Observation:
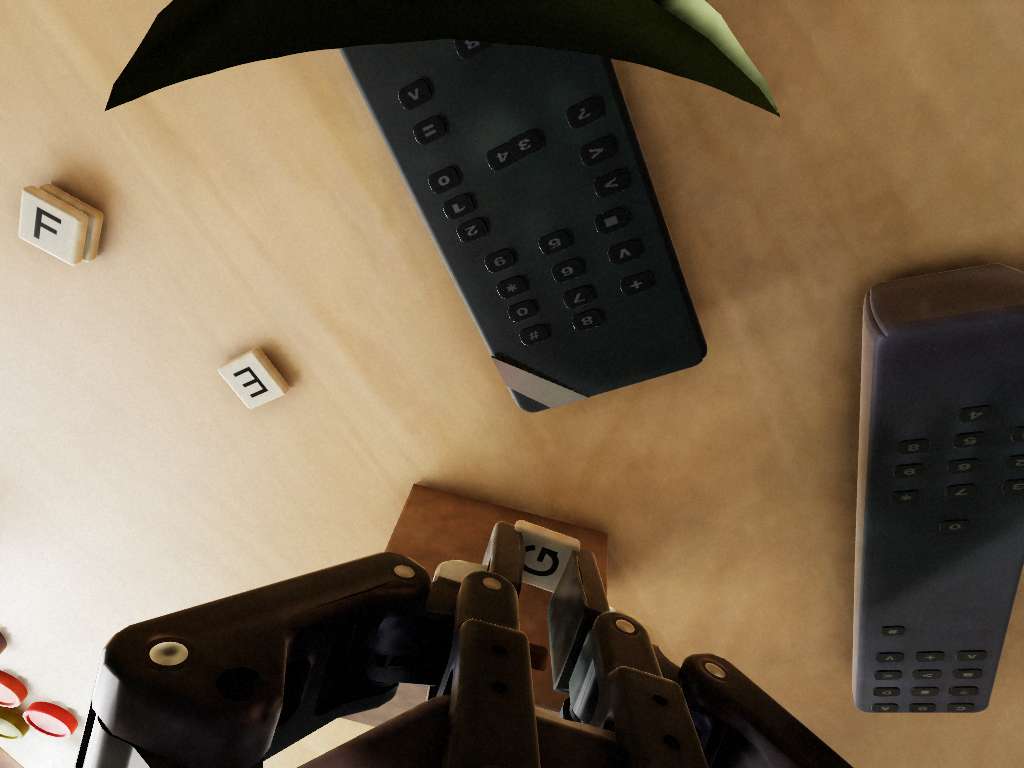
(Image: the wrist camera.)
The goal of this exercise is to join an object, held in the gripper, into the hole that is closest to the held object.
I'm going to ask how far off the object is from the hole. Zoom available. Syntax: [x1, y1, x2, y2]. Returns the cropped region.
[400, 510, 600, 710]
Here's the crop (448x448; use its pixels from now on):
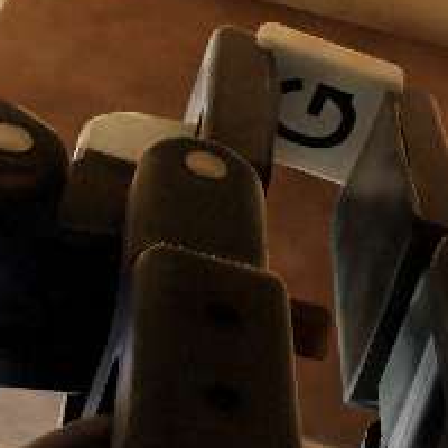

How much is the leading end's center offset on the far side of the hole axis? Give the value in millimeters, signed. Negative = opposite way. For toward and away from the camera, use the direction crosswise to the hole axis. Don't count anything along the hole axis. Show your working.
Leading end at (286, 157), hole at (248, 314)
Gap along the axis ≈ 25.4 mm
Pushed straight in, it lands at (248, 275)
Its miss has a component of 36.1 px to the far side
Scale that way ≈ 6.43 px/mm
Offset = 36.1 / 6.43 = 5.6 mm
So: +5.6

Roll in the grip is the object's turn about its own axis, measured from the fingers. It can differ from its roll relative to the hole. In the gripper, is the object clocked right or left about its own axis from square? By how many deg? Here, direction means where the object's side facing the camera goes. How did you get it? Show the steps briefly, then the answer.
Across its leading end, its midline runs from (217, 133) to (356, 181)
Square in the fingers, that would run from (217, 134) to (356, 179)
So it's rolled about 2° left
So: left, 2°

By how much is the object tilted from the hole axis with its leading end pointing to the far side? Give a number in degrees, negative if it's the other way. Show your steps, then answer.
If it were straight, the object would be seen about 40° from end-on
It's seen about 47° from end-on
Its rear end leans 47 - 40 = 7° to the far side, so its leading end points to the near side
So: -7

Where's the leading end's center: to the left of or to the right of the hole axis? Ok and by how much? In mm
left, 1.7 mm

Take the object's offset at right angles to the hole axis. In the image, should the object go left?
No

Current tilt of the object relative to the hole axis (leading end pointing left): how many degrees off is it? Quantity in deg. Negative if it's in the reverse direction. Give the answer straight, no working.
+5
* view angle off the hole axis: 35°
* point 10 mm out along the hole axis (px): (263, 269)
